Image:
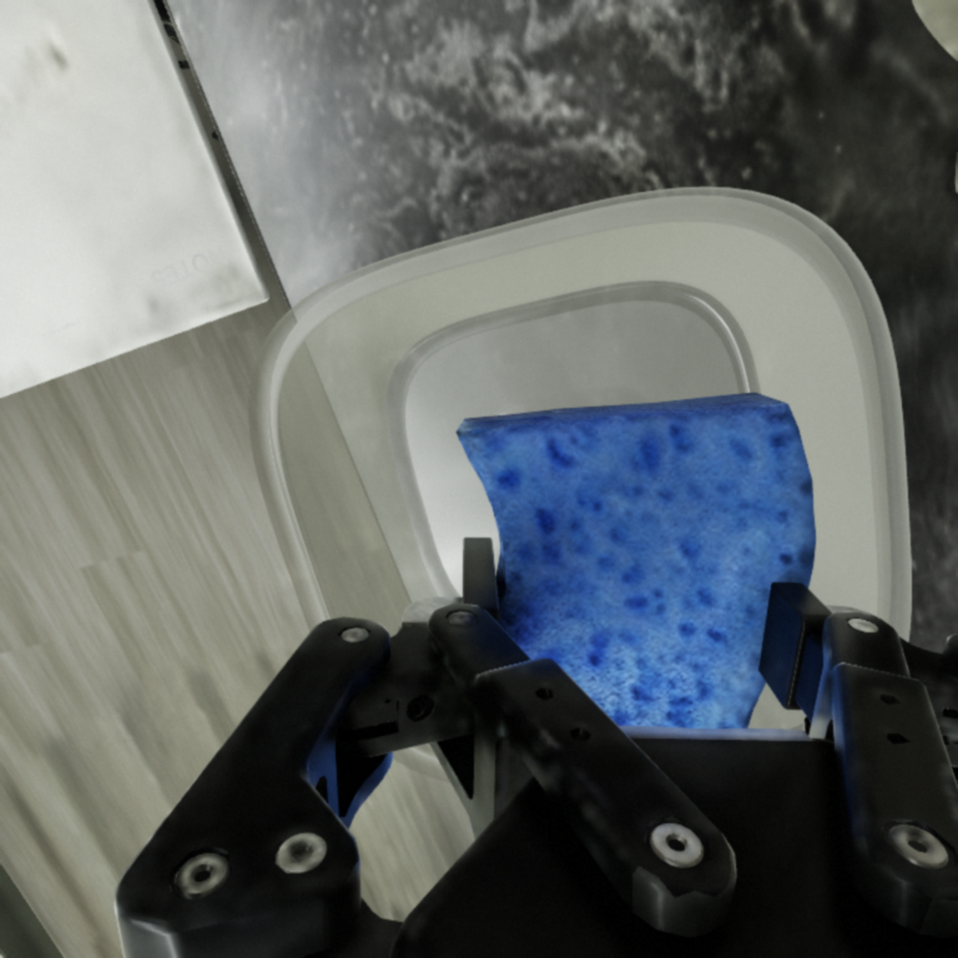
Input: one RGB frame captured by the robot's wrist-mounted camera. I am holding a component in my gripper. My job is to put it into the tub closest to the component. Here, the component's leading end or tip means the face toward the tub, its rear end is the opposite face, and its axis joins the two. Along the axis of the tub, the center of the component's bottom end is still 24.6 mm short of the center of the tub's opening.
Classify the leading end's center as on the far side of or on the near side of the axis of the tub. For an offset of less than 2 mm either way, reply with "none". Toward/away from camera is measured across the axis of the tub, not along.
far side

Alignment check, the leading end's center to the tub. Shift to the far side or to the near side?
near side

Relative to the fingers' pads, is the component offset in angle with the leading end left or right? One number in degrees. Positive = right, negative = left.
2

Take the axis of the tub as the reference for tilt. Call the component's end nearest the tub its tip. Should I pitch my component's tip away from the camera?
No.

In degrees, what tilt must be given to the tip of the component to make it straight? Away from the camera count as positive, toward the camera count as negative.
-4°

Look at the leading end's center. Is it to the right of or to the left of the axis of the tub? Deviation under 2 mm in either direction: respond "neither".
right

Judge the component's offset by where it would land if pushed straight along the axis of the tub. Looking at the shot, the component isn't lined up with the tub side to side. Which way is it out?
Right

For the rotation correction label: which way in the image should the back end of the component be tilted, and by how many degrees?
Left, 10°

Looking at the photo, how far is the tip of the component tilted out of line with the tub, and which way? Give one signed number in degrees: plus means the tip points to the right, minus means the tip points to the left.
-10°

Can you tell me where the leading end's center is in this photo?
(611, 624)

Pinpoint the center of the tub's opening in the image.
(563, 541)

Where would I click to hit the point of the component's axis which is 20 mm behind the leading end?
(625, 666)

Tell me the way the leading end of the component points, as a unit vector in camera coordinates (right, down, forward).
[0.02, -0.27, 0.96]

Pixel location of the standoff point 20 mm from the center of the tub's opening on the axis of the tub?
(557, 573)

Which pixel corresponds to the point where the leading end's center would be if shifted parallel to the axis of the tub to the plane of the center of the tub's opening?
(612, 579)

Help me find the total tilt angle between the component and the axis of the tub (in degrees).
11 degrees
